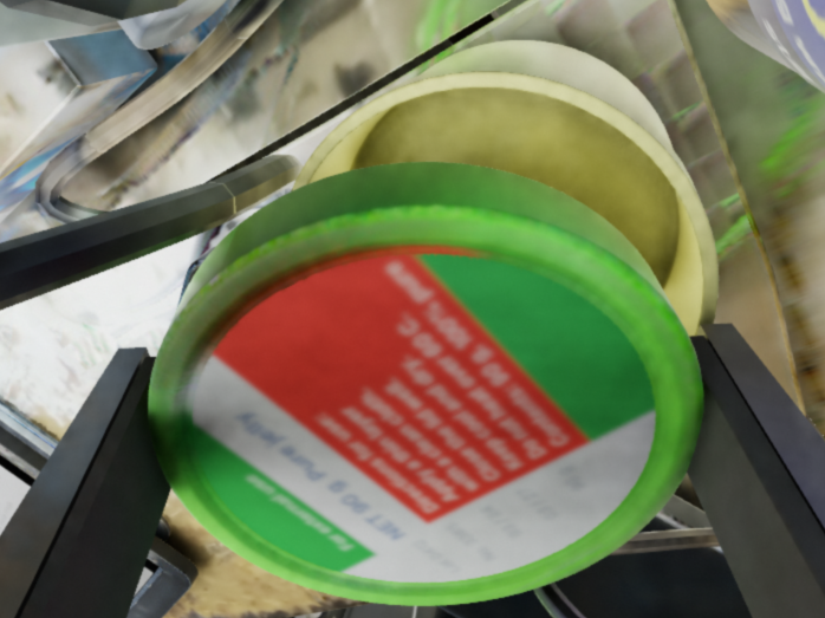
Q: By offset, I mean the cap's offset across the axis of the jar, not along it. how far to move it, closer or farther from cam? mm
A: closer, 12 mm
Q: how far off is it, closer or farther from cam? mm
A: farther, 12 mm
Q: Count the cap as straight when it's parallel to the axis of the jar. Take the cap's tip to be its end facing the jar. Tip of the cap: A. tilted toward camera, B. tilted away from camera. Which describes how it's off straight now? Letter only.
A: A
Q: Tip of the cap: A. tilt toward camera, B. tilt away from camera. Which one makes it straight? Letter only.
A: B
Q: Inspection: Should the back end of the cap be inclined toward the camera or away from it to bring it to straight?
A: The back end should be inclined 2° toward the camera.
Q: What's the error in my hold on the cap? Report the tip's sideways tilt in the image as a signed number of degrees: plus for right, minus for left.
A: -16°
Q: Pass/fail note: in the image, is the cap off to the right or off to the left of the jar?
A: Off to the left
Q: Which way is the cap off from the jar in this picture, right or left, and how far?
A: Left, 3 mm
